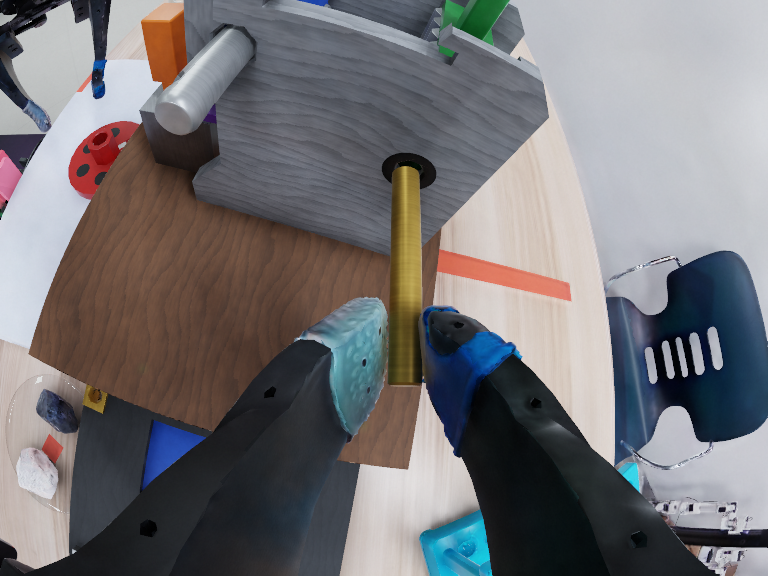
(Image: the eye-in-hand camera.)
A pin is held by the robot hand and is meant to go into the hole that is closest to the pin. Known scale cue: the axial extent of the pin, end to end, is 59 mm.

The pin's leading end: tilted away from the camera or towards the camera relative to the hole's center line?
Towards
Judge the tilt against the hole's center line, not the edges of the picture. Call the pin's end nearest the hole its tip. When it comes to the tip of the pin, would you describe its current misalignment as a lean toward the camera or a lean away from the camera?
Toward
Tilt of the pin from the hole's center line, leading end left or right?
Left
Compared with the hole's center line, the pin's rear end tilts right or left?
Right
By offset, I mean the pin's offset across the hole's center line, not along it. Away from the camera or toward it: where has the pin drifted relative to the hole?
Toward it
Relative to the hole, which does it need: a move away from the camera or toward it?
away
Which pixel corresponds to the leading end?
(405, 173)
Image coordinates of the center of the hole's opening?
(409, 171)
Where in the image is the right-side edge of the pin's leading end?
(419, 174)
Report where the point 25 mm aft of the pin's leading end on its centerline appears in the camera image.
(405, 249)
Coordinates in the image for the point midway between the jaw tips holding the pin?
(405, 300)
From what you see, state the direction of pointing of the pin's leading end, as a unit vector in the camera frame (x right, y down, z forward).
[0.03, -0.94, 0.34]
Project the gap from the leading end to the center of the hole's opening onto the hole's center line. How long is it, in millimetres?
8 mm
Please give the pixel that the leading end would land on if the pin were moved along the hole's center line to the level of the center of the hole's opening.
(409, 154)
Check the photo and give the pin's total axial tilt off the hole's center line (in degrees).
10
